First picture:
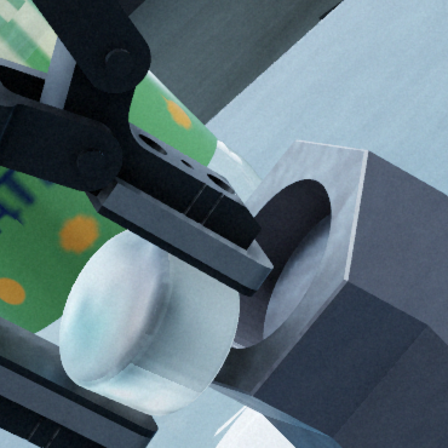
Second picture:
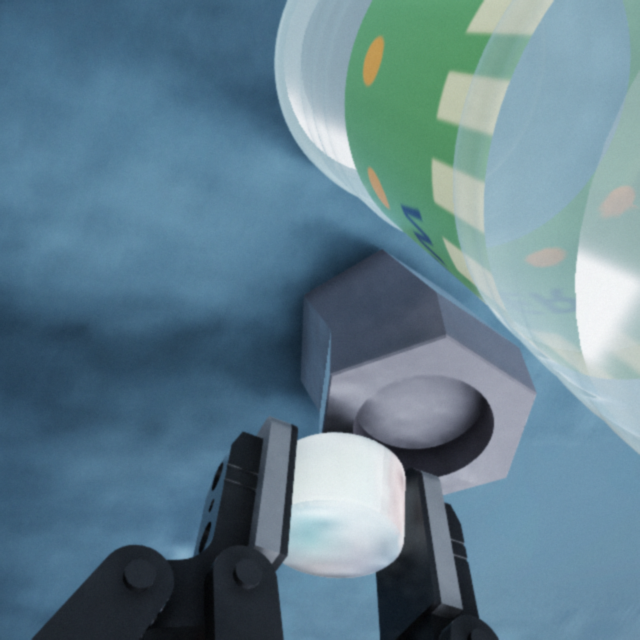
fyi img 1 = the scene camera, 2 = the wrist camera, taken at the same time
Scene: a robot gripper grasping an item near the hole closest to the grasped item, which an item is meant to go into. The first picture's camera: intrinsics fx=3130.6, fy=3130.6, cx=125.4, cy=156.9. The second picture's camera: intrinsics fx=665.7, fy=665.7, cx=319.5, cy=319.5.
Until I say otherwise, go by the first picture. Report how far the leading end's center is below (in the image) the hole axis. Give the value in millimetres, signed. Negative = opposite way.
20.3

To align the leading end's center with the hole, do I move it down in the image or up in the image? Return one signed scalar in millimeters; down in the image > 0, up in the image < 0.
-20.3

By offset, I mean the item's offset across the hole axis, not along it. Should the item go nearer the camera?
No

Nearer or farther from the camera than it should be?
nearer

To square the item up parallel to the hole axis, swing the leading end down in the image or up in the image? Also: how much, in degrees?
Down, 1°

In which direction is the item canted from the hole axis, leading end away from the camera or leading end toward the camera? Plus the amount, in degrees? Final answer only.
Away, 8°

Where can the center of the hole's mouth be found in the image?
[273, 263]

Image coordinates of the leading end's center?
[186, 338]

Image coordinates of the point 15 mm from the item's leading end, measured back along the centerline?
[125, 309]

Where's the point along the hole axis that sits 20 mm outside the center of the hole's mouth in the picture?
[189, 217]

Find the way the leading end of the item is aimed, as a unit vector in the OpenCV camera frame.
[0.76, 0.39, 0.51]

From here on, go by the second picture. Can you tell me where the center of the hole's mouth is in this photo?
[423, 429]

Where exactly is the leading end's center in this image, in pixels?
[339, 472]

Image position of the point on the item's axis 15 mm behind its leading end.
[335, 526]

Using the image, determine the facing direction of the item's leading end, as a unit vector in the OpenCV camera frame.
[0.08, -0.65, 0.76]

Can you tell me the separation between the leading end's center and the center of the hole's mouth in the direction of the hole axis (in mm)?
12.1 mm

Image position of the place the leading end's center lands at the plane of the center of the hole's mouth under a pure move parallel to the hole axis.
[339, 437]

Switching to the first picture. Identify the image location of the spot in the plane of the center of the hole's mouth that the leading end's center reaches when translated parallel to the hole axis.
[238, 365]
